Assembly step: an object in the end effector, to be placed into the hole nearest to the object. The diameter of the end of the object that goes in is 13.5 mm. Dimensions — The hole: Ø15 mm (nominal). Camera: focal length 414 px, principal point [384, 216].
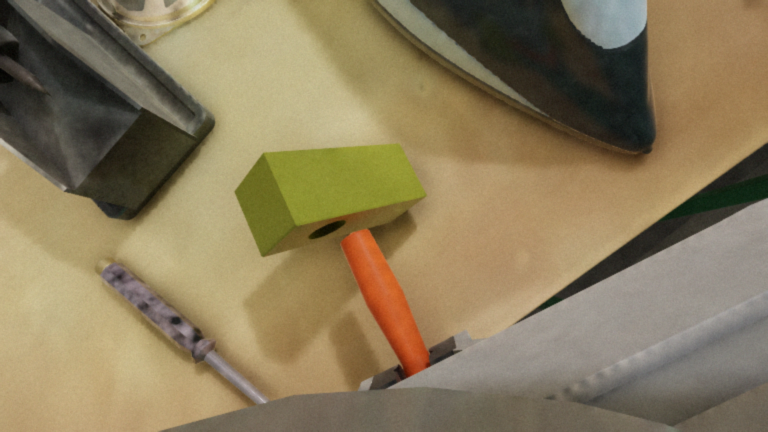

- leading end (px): [352, 232]
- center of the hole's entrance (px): [327, 229]
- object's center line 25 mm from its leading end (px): [382, 293]
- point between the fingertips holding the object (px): [425, 374]
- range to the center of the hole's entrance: 15.4 cm
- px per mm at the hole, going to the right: 2.7
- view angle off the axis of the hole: 77 degrees
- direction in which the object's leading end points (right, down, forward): [-0.45, -0.86, 0.25]
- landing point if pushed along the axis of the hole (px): [346, 221]
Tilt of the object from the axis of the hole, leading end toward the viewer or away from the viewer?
away
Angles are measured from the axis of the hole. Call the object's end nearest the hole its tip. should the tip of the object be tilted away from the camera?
no
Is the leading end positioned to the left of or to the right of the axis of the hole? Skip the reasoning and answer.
right
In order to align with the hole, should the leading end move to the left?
yes
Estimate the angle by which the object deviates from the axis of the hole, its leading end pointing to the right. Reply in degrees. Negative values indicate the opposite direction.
-1
